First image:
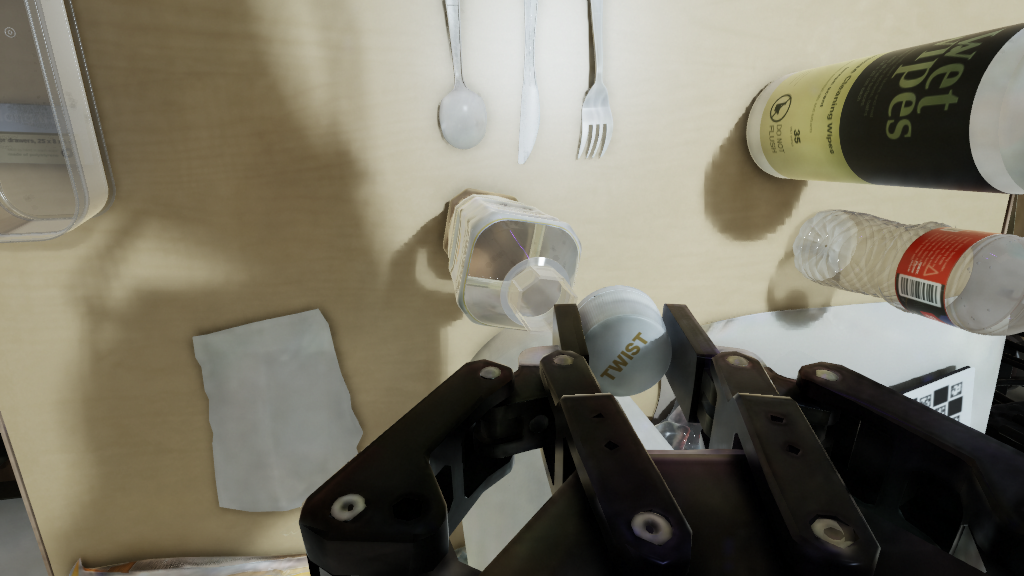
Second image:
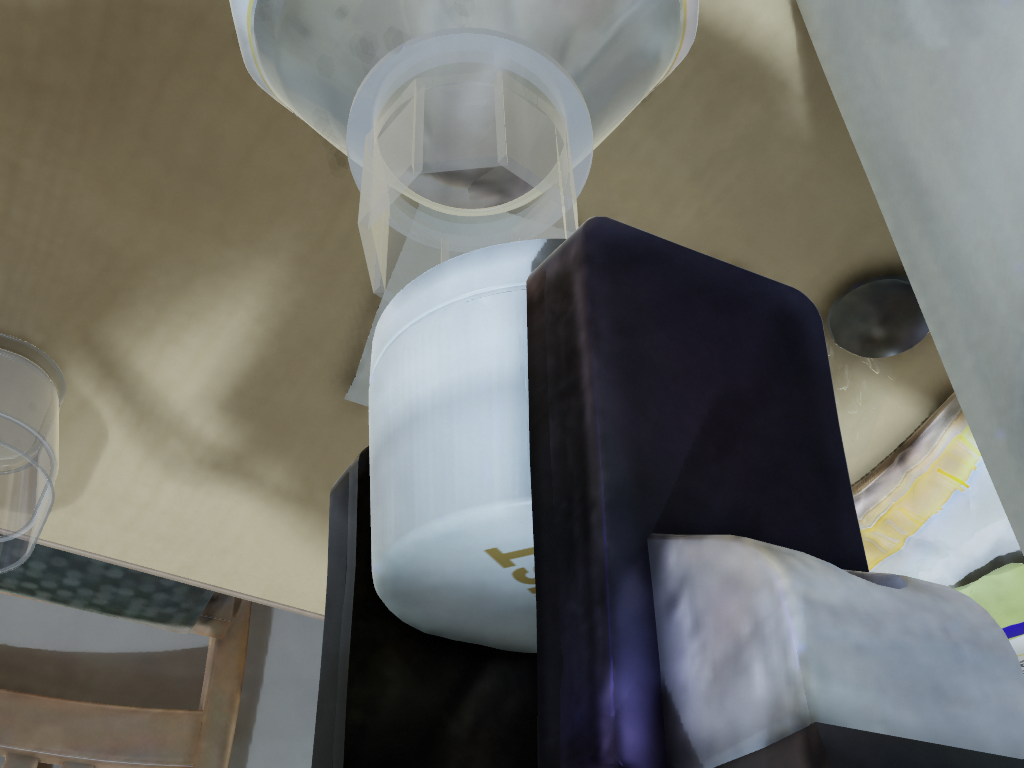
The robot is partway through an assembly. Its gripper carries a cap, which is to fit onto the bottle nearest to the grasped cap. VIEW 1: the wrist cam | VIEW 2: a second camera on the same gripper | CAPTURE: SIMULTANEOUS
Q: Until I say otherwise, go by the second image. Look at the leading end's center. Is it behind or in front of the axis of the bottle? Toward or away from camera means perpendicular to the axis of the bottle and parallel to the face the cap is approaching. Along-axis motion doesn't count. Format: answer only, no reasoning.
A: in front
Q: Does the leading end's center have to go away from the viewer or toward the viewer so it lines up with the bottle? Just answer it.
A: away
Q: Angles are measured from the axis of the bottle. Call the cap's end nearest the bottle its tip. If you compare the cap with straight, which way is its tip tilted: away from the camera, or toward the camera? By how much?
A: Toward the camera, 13 degrees
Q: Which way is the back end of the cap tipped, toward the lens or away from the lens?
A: Away from the lens
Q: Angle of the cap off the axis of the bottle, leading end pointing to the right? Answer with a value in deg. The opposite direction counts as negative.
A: 1
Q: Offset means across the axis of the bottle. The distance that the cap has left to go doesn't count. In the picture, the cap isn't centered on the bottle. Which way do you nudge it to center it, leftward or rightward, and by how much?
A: Leftward, 7 mm
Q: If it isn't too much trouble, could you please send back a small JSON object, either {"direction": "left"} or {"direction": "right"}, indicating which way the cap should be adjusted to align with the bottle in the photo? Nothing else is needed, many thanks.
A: {"direction": "left"}
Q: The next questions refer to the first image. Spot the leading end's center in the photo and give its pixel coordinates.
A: (613, 327)
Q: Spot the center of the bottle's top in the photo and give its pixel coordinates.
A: (546, 306)
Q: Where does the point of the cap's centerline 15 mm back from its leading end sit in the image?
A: (621, 347)
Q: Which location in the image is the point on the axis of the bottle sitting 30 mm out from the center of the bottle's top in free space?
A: (567, 331)
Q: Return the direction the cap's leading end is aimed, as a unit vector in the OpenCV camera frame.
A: [0.02, -0.36, 0.93]
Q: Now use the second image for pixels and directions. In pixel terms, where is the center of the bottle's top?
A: (473, 249)
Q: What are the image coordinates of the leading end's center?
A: (548, 357)
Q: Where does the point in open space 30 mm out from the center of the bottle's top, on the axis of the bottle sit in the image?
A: (477, 440)
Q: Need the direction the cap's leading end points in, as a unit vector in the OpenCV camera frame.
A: [-0.03, -0.84, 0.54]
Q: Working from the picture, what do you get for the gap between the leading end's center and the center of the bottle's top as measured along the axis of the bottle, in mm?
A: 34 mm
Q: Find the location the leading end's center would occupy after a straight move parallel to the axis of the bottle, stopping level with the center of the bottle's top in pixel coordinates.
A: (529, 142)
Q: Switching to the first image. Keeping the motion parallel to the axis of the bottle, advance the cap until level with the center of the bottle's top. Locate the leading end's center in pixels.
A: (583, 300)
